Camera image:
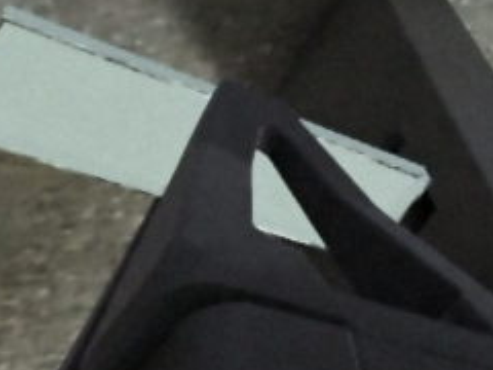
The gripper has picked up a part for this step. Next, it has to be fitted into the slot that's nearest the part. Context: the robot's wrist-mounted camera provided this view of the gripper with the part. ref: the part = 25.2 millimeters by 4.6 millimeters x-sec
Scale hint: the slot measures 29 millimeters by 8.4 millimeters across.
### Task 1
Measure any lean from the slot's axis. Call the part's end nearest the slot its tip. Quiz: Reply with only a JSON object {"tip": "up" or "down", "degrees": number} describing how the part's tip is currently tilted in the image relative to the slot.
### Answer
{"tip": "down", "degrees": 4}

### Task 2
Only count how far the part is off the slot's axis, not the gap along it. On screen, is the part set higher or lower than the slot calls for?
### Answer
higher

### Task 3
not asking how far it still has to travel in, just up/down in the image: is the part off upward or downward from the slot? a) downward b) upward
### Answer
b

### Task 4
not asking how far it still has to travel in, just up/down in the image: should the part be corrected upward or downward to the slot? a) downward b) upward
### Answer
a
